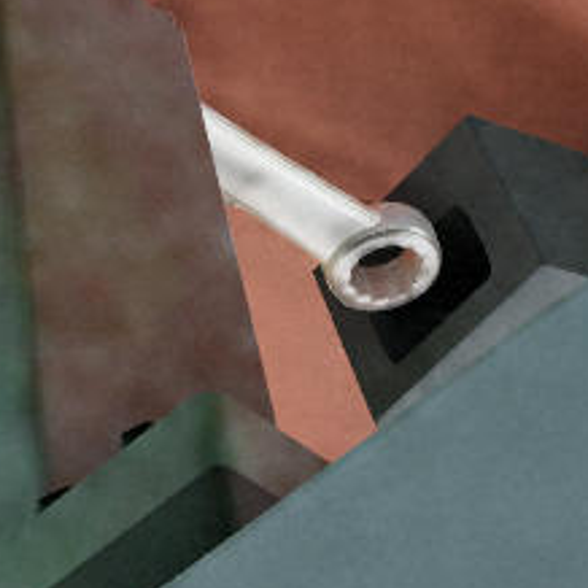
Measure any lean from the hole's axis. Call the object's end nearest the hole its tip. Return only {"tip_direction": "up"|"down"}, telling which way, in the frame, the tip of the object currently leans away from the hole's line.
{"tip_direction": "down"}

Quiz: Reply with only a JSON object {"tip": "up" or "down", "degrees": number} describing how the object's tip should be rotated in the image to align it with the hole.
{"tip": "up", "degrees": 13}

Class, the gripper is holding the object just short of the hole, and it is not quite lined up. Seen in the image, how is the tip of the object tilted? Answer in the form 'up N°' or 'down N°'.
down 13°
